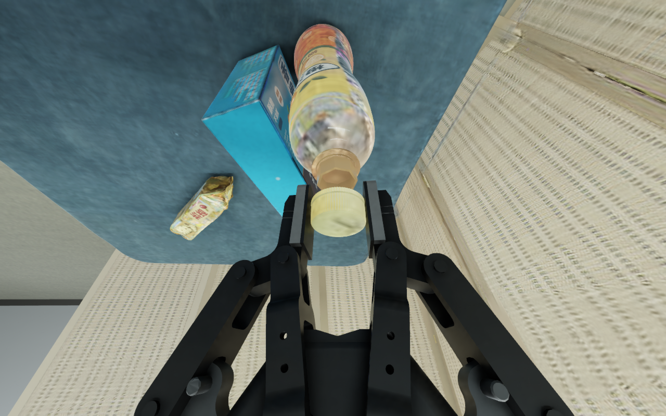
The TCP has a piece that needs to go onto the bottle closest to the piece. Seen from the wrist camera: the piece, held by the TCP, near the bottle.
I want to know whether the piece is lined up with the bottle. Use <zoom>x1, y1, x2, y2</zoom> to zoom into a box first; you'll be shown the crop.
<zoom>290, 130, 400, 240</zoom>
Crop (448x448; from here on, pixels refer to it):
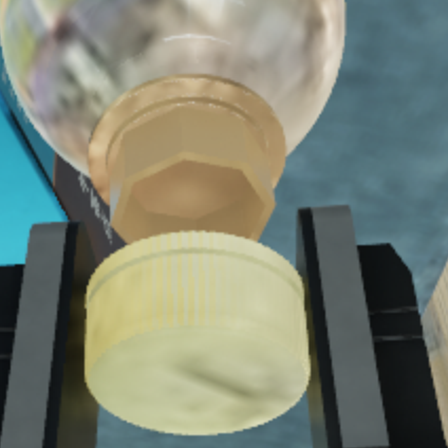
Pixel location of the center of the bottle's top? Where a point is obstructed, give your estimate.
(192, 214)
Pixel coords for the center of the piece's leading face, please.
(195, 299)
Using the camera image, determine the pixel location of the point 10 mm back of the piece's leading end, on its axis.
(195, 360)
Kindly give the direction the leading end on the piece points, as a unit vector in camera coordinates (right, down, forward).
[0.01, -0.83, 0.56]
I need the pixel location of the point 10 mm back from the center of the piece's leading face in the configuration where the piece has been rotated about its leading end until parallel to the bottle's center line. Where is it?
(200, 357)
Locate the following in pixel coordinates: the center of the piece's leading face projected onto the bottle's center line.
(199, 297)
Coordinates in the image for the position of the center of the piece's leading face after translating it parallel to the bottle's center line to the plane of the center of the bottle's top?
(188, 217)
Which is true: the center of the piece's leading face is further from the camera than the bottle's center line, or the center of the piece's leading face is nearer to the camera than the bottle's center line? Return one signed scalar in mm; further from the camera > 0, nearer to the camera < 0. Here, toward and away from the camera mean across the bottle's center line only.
1
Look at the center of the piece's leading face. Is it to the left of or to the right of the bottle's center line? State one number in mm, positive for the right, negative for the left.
-1
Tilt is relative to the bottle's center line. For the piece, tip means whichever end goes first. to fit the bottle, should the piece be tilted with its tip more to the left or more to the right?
left
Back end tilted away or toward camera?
away
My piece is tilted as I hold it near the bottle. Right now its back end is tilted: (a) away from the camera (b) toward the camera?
a
